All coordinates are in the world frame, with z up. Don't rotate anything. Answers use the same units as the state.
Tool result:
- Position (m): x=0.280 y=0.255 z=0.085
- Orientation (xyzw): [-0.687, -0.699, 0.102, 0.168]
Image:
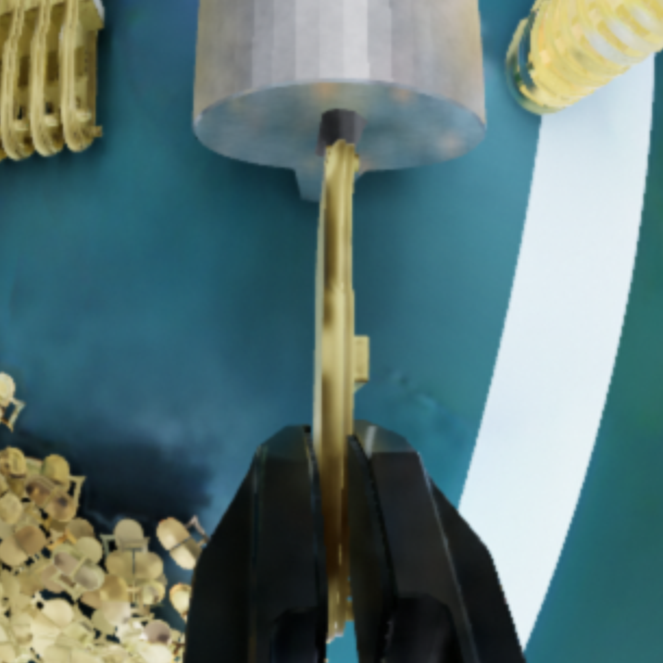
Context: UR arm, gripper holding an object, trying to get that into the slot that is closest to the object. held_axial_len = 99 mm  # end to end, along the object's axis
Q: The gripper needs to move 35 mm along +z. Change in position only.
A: x=0.000 y=0.000 z=0.035
